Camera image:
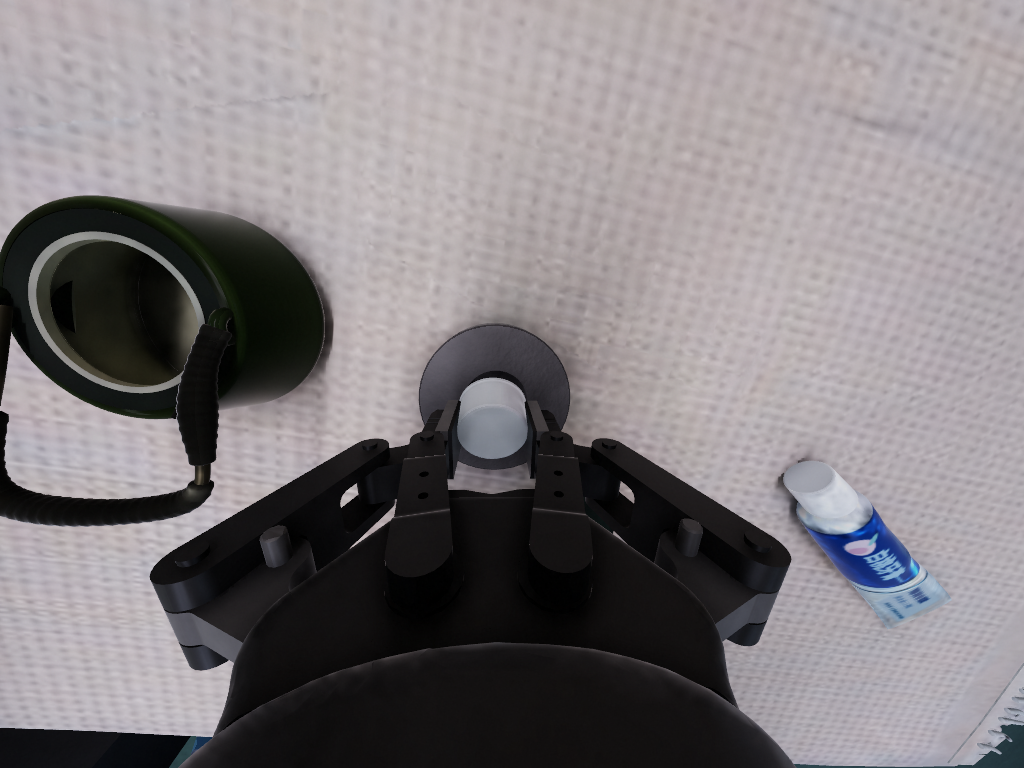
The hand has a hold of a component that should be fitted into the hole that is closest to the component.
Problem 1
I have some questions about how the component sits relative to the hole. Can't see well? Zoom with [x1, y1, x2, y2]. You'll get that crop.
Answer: [430, 360, 550, 480]
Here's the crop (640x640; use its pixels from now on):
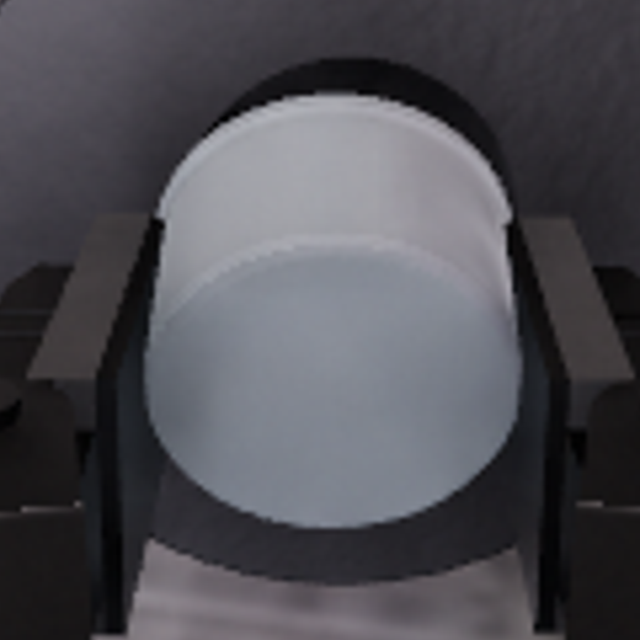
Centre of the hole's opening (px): (350, 221)
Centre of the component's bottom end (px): (335, 246)
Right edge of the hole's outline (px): (517, 212)
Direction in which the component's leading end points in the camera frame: [-0.05, -0.53, 0.85]
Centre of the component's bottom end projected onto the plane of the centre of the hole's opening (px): (334, 203)
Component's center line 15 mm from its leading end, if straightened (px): (337, 299)
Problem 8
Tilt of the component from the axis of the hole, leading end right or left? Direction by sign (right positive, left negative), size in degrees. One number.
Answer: +2
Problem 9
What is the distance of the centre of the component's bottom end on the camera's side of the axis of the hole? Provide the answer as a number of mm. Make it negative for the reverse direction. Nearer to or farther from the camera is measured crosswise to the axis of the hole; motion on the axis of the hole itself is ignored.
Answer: +2
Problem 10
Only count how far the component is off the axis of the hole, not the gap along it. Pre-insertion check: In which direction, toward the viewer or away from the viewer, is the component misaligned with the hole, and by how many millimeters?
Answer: Toward the viewer, 2 mm
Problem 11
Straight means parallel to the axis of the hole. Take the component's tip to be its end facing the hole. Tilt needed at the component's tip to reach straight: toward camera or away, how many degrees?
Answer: Away, 18°
